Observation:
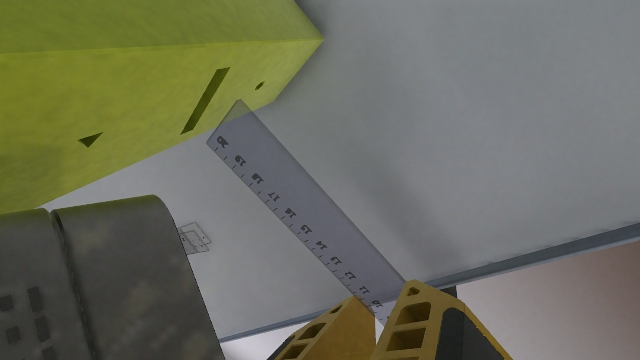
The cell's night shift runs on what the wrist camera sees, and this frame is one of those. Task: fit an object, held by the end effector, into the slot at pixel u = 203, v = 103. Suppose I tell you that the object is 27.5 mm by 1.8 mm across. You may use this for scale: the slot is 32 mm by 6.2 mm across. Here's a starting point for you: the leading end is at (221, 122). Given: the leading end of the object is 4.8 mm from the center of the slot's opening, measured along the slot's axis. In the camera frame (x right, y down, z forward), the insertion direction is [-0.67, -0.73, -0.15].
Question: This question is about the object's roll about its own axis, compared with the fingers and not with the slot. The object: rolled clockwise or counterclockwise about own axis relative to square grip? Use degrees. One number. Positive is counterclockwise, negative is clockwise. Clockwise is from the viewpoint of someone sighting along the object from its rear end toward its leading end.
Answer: 0
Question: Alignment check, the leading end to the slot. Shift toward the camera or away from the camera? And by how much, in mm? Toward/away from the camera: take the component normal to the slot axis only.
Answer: toward, 12.3 mm
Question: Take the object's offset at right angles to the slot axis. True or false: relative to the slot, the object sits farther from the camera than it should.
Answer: True
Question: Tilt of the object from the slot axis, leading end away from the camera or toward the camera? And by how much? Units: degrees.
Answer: toward, 1°
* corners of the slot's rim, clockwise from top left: (217, 69), (230, 66), (193, 129), (179, 135)
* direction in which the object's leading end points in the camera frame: [-0.66, -0.73, -0.17]
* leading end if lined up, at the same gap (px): (213, 114)
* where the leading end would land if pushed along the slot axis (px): (212, 112)
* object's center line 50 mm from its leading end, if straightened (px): (308, 214)
